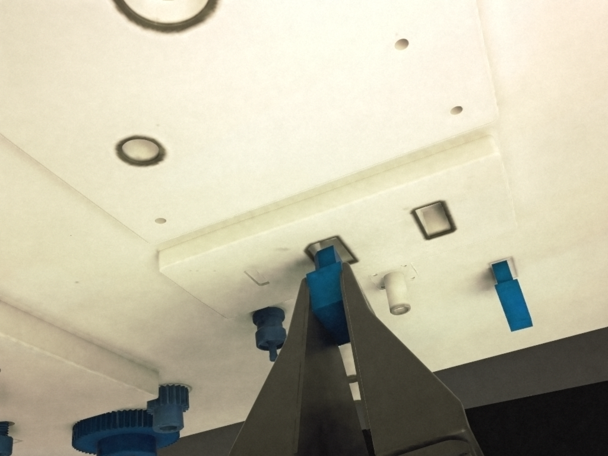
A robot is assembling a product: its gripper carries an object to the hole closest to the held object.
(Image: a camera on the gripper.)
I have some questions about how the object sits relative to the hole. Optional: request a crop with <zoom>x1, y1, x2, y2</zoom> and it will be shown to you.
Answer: <zoom>250, 200, 400, 350</zoom>
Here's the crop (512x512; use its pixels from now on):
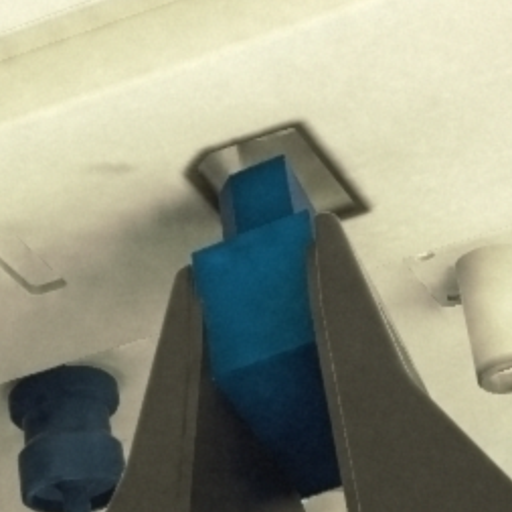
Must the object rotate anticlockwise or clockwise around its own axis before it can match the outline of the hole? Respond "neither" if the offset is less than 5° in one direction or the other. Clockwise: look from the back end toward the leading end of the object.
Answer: neither
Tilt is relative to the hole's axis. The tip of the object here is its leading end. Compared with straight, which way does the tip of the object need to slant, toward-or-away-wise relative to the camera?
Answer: Toward the camera
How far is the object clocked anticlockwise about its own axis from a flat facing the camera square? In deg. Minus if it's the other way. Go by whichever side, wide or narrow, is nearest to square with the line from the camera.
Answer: 15
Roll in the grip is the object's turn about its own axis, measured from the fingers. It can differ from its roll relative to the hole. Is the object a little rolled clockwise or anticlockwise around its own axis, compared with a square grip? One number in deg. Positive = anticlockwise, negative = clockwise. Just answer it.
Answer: -2
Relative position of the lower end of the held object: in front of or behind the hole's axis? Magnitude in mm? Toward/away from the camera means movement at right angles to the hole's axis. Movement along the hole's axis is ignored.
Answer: 0.1 mm behind
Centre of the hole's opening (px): (274, 187)
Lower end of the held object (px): (277, 219)
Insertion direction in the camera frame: [-0.13, -0.84, 0.53]
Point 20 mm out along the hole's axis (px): (307, 364)
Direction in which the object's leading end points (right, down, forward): [-0.09, -0.67, 0.74]
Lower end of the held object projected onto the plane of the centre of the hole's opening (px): (271, 188)
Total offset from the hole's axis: 0.3 mm
